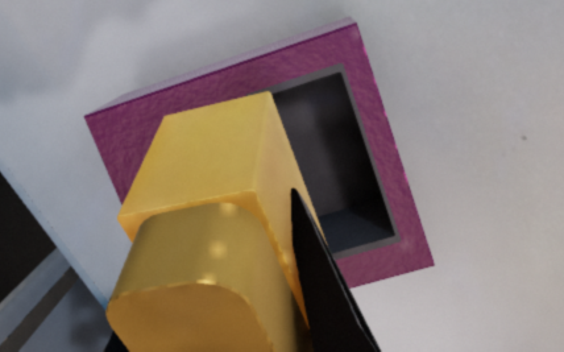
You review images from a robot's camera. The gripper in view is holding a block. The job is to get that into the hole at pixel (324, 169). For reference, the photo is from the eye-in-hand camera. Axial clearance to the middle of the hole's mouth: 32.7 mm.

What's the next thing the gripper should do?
Tilt the block's back end 3° left and 19° toward the camera, pivoting on its leading end. Turn it 3° counterclockwise, as seen from its back end. Shift the block 22 mm right and 3 mm away from the camera. Then guide it straight in.
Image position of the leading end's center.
[252, 188]
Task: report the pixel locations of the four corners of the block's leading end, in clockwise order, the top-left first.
[162, 115], [270, 90], [330, 251], [239, 266]
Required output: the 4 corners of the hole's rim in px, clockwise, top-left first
[251, 100], [340, 71], [395, 235], [310, 259]
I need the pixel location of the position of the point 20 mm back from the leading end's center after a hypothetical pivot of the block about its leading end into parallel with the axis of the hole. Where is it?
[242, 219]
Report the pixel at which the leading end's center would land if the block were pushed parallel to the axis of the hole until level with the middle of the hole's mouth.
[264, 153]
